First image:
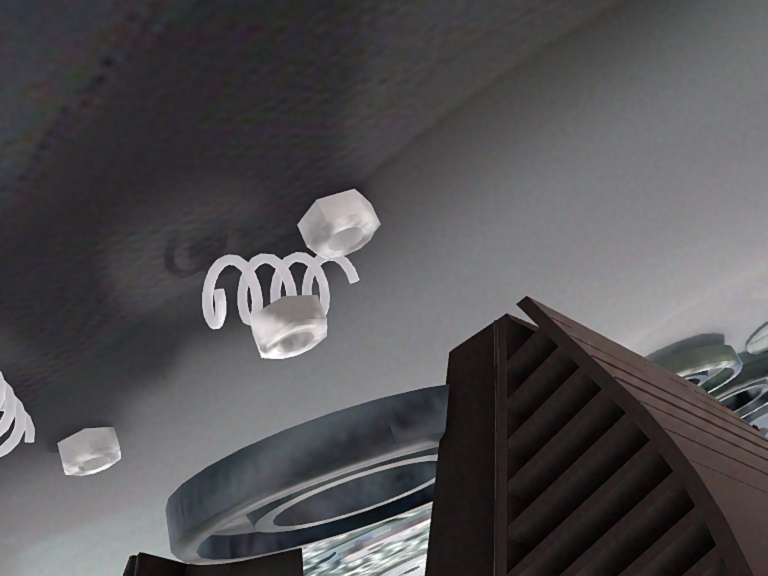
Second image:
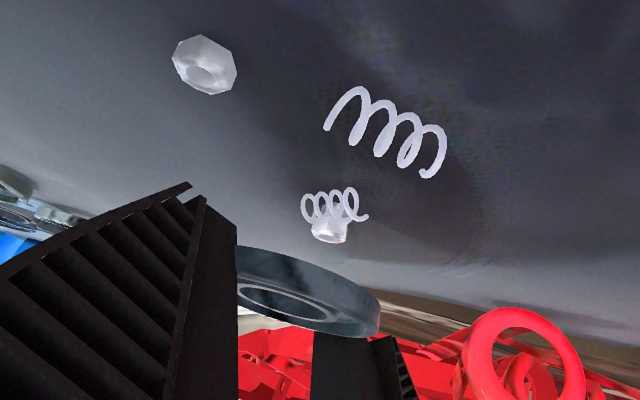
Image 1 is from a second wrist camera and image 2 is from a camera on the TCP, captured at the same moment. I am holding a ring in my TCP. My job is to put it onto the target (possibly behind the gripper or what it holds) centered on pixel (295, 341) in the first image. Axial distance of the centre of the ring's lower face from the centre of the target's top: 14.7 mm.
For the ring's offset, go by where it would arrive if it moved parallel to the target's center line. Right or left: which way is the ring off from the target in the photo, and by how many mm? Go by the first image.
Right, 0.8 mm
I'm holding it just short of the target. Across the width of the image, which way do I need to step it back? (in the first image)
To the left.
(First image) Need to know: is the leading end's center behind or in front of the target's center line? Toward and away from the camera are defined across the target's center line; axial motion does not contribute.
behind
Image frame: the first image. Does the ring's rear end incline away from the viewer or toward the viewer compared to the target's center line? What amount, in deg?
away, 4 deg
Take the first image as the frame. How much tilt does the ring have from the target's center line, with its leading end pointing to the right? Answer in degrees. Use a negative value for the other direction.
5
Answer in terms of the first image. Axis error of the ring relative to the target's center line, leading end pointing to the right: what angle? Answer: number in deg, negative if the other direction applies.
5
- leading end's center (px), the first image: [349, 457]
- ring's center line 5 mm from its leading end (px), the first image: [361, 494]
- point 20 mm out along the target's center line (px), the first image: [353, 484]
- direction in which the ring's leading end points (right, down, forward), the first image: [-0.31, -0.88, 0.37]
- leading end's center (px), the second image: [289, 285]
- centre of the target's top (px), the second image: [328, 238]
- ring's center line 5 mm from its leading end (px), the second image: [283, 304]
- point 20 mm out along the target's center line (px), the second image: [311, 313]
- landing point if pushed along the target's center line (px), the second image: [302, 231]
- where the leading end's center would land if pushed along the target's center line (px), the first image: [309, 359]
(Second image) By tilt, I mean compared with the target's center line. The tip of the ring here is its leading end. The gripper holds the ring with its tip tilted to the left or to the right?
The tip is tilted to the right.
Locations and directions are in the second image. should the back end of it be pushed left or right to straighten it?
right
